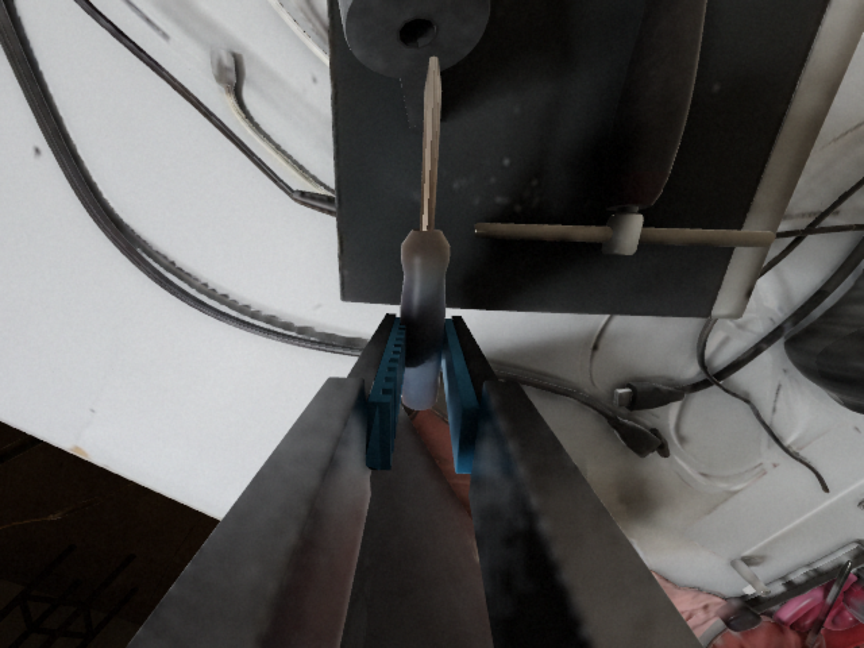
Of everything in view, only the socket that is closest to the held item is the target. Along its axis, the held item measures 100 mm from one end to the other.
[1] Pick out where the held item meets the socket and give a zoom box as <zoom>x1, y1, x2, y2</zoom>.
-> <zoom>280, 0, 540, 260</zoom>
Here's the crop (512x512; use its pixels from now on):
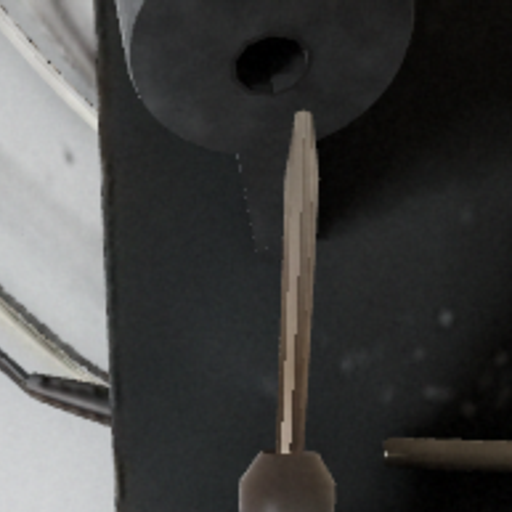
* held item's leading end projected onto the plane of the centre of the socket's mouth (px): (300, 73)
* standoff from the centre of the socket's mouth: 3 mm
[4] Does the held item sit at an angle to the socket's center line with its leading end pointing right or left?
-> right
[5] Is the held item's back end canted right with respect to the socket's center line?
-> no
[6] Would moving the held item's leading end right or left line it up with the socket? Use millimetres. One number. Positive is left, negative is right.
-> 3
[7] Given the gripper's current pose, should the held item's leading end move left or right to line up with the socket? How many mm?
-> left, 3 mm
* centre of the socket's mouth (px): (271, 66)
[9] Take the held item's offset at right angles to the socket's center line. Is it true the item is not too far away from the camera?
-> No
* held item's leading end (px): (304, 109)
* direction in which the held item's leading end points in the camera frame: [0.05, -0.89, -0.45]
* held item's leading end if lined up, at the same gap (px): (275, 103)
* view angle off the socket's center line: 59 degrees
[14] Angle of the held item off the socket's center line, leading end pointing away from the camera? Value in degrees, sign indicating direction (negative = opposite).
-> -8
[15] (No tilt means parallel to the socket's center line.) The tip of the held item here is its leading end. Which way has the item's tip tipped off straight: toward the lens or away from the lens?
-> Toward the lens, by 8°.
